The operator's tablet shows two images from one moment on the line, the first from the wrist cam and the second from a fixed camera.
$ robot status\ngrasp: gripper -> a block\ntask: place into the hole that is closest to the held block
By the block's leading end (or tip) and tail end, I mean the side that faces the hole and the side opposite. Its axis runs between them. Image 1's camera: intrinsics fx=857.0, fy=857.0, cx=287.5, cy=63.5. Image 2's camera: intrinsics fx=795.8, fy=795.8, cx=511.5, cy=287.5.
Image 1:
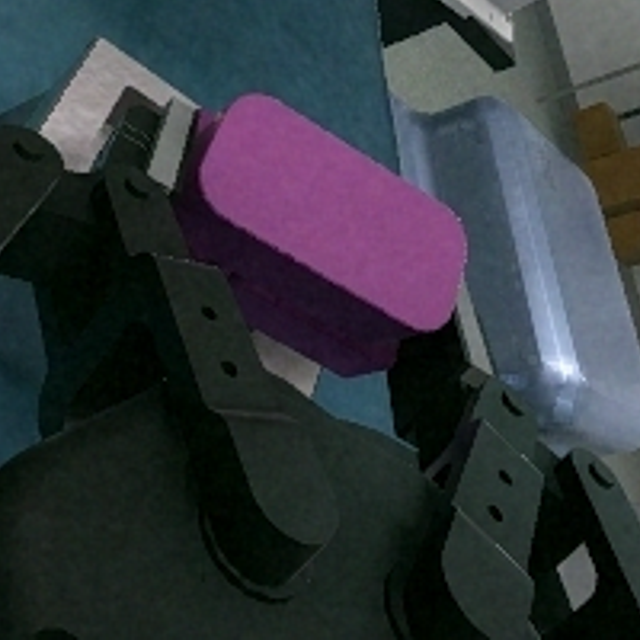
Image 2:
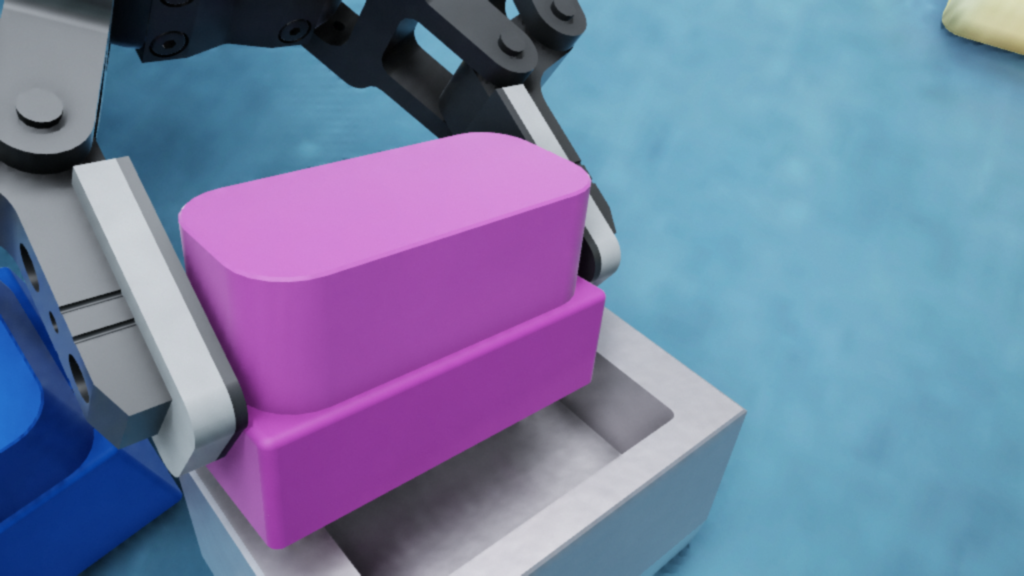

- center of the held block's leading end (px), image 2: (400, 403)
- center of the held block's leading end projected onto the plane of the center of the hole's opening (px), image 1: (236, 266)
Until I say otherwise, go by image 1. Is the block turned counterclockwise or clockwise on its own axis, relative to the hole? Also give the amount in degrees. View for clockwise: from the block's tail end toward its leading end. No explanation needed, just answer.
1° counterclockwise
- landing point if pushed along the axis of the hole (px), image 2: (401, 443)
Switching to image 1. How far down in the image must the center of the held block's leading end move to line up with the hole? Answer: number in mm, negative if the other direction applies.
-15.8
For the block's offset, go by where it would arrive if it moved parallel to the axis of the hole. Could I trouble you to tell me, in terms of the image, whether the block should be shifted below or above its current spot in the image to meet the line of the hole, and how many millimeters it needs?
Above, 15.8 mm
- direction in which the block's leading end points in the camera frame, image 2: [-0.09, 0.85, 0.51]
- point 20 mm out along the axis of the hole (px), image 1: (250, 180)
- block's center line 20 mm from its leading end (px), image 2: (402, 302)
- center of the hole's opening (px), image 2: (491, 441)
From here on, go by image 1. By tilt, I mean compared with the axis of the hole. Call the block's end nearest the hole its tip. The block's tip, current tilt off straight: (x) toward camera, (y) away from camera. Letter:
y
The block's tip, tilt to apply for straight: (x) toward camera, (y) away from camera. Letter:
x
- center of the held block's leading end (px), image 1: (258, 255)
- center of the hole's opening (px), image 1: (207, 206)
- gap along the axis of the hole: 10.1 mm
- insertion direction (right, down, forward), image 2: [-0.07, 0.78, 0.62]
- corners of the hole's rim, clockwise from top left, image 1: (127, 82), (326, 222), (288, 333), (64, 188)
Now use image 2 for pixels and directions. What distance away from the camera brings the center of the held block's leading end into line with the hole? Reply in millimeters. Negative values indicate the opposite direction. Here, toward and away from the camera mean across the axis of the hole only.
0.8
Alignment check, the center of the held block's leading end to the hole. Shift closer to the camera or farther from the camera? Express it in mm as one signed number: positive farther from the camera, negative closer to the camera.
0.8
